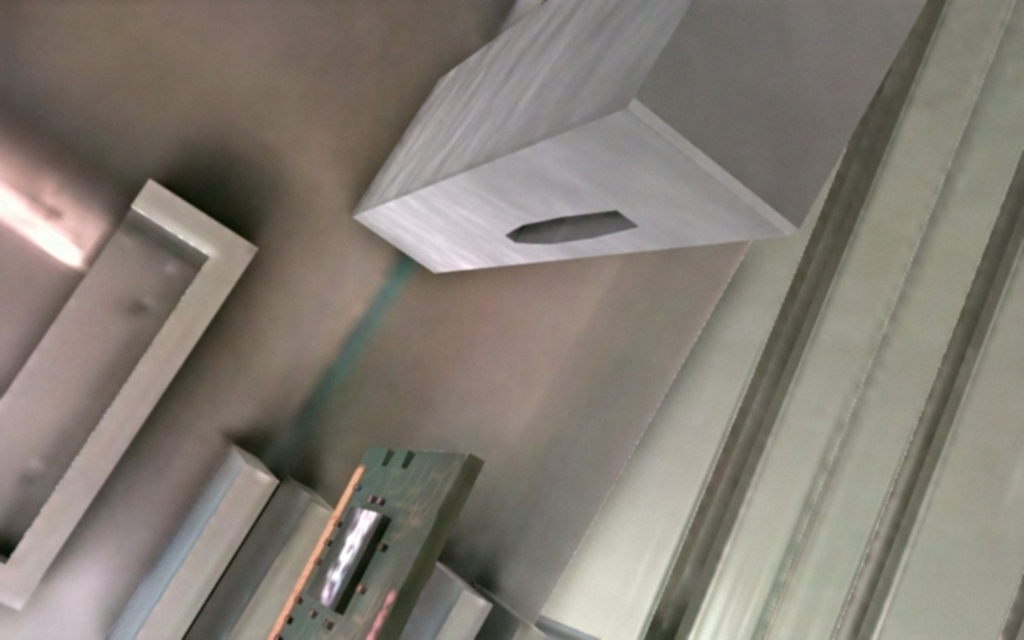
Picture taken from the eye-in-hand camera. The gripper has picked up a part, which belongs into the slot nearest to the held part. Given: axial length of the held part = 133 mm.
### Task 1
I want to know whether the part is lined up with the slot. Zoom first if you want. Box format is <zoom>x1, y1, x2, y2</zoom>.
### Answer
<zoom>180, 30, 790, 640</zoom>
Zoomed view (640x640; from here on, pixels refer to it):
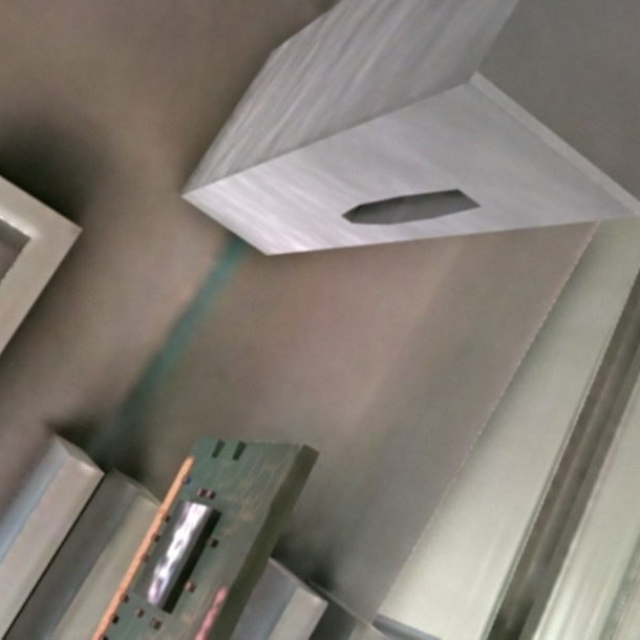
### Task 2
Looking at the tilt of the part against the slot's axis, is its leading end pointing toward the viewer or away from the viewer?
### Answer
Away
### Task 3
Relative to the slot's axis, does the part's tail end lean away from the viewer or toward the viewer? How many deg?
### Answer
6° toward
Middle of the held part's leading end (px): x=249, y=443
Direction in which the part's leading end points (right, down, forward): [0.43, -0.86, 0.28]
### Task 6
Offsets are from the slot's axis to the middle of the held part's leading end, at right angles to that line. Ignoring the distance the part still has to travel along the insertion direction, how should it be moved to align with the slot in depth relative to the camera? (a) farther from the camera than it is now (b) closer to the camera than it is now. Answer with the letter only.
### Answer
a
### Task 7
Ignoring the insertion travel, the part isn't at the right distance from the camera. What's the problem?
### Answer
It's too close to the camera.
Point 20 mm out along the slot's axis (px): x=296, y=380
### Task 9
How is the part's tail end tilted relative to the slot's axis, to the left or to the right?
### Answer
Right
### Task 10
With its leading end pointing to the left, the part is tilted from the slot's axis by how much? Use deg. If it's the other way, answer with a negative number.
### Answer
4
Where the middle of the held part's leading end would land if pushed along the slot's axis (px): x=400, y=196
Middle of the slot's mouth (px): x=400, y=210
